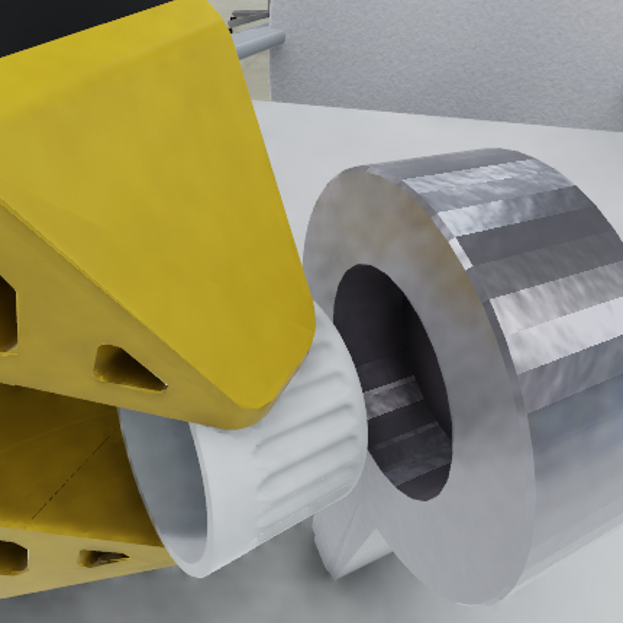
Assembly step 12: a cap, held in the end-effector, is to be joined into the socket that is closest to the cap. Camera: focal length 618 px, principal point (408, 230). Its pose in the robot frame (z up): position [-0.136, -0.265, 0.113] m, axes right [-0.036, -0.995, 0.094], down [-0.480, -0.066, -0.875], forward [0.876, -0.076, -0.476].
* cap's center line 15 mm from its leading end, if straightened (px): (192, 424)

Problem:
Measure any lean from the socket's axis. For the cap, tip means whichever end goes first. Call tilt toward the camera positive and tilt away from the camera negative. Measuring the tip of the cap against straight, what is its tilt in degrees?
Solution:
-10.0°

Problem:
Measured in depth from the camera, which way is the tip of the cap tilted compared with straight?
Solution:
Away from the camera
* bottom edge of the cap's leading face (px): (342, 494)
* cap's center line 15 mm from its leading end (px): (198, 429)
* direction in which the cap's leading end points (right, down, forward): [0.75, -0.17, 0.64]

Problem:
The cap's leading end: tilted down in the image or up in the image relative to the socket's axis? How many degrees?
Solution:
3.1° up
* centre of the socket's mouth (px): (383, 380)
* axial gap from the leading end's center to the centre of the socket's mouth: 0.75 cm

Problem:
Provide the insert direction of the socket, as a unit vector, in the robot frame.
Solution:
[0.49, -0.87, 0.00]

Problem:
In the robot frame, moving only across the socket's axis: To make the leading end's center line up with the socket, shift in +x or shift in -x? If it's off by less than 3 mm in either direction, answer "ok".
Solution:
-x
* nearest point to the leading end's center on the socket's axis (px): (330, 398)

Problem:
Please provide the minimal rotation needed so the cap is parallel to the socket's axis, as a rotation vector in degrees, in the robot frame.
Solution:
[-4, -2, -9]
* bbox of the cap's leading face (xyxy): [254, 281, 374, 494]
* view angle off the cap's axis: 62.9°
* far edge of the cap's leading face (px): (264, 403)
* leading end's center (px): (306, 387)
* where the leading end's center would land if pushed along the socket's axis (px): (356, 371)
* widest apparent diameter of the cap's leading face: 221 px
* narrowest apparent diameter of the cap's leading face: 103 px

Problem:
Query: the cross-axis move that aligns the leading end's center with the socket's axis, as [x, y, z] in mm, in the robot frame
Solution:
[-6.3, -3.5, 4.2]

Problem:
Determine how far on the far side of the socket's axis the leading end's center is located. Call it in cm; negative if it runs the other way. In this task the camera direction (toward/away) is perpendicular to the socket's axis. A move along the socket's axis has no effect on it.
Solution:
0.80
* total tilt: 10.5°
